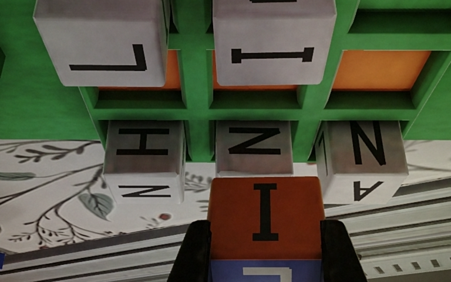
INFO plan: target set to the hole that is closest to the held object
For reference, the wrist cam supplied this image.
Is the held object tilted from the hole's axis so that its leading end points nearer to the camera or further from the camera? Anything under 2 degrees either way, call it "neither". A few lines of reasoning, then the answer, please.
If it were straight, the held object would be seen about 69° from end-on
It's seen about 43° from end-on
Its tail end leans 69 - 43 = 26° nearer to the camera, so its leading end points further from the camera
Final answer: Further
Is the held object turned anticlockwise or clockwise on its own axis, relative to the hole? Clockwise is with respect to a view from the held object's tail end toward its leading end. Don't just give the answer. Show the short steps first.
Across its leading end, its midline runs from [215, 214] to [318, 213]
Matched to the hole, that would run from [215, 210] to [317, 216]
So it's rolled about 5° anticlockwise
Final answer: Anticlockwise
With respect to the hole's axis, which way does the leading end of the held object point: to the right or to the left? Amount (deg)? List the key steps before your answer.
Leading end at [266, 213]
10 mm back along its center line: [266, 251]
If it were straight, that would be at [268, 264]
The difference has a component of 1.4 px to the left
At about 5.48 px/mm, that's 1.4 / 5.48 = 0.3 mm
Its tail end leans asin(0.3 / 10) = 2° that way, so its leading end points to the right
Final answer: 2 degrees right
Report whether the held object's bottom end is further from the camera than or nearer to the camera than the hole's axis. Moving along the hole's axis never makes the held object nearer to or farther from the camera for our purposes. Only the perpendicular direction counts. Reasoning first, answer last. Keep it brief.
Leading end at [266, 213], hole at [257, 82]
Gap along the axis ≈ 35.3 mm
Pushed straight in, it lands at [260, 67]
Its miss has a component of 15.1 px nearer to the camera
Scale that way ≈ 2.54 px/mm
Offset = 15.1 / 2.54 = 5.9 mm
Final answer: Nearer
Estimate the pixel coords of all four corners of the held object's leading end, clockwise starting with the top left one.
[211, 174], [319, 172], [316, 249], [218, 249]
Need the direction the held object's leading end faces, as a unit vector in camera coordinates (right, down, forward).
[0.06, -0.57, 0.82]
